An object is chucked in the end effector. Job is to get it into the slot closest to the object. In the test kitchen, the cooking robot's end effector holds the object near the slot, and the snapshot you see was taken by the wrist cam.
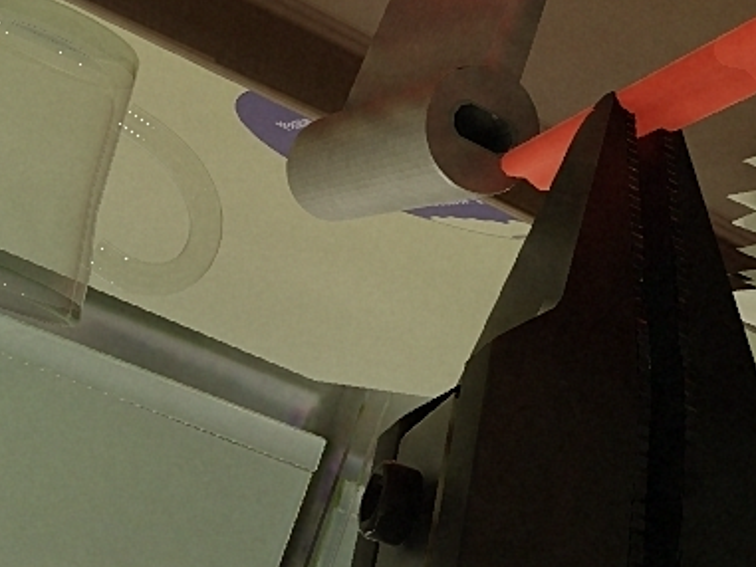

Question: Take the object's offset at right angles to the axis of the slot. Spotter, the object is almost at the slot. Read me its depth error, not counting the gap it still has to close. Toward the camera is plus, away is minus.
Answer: -3.1 mm

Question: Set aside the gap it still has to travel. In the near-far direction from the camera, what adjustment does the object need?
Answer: Move it nearer the camera.

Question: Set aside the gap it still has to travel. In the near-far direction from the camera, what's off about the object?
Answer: It's too far from the camera.

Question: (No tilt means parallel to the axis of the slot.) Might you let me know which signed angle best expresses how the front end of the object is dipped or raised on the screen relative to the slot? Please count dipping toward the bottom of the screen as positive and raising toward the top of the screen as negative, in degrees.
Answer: +7°

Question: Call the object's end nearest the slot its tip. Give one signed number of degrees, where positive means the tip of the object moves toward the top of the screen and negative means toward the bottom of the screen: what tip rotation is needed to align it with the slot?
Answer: 7

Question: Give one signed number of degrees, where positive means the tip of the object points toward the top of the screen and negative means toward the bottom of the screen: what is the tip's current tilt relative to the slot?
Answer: -7

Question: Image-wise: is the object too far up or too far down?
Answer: Too far down

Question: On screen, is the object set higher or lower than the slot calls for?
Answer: lower

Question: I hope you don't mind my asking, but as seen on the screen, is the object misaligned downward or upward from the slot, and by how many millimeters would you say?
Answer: Downward, 5.5 mm
